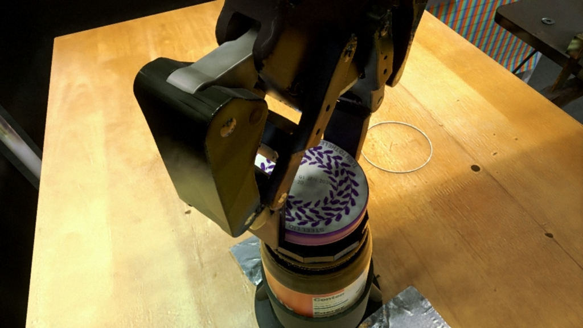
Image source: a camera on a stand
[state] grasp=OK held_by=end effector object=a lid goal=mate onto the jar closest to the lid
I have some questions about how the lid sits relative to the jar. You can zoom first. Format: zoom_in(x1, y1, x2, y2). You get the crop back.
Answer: zoom_in(190, 90, 420, 320)
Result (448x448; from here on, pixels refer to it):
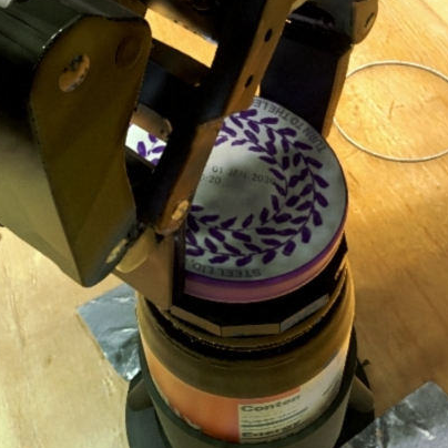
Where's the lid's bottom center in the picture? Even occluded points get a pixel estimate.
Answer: (226, 193)
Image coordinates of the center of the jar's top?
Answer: (242, 232)
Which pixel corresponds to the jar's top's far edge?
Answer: (238, 153)
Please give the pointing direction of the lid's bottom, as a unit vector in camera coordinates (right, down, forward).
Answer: [-0.11, 0.63, 0.77]
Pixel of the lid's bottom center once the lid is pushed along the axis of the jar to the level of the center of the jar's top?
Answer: (227, 225)
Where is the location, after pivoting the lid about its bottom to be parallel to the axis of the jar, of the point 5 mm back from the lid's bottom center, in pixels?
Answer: (225, 182)
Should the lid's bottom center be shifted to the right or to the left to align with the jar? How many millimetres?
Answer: 4.0 mm right
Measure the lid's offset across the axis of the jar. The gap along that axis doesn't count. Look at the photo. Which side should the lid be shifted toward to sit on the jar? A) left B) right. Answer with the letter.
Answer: B
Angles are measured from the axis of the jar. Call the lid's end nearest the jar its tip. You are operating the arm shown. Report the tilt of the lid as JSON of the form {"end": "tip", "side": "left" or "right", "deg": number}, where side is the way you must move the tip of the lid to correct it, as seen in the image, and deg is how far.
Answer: {"end": "tip", "side": "right", "deg": 10}
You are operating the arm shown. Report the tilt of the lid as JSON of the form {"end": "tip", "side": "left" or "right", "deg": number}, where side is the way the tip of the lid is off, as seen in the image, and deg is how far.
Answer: {"end": "tip", "side": "left", "deg": 10}
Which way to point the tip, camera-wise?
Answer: Toward the camera.
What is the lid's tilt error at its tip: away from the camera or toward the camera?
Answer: The tip is off by 2° away from the camera.
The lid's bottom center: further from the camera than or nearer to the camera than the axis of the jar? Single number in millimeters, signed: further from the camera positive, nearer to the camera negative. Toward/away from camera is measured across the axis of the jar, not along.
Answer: 2.5
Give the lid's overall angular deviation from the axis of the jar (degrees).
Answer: 10
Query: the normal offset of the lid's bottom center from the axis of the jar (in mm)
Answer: 4.8
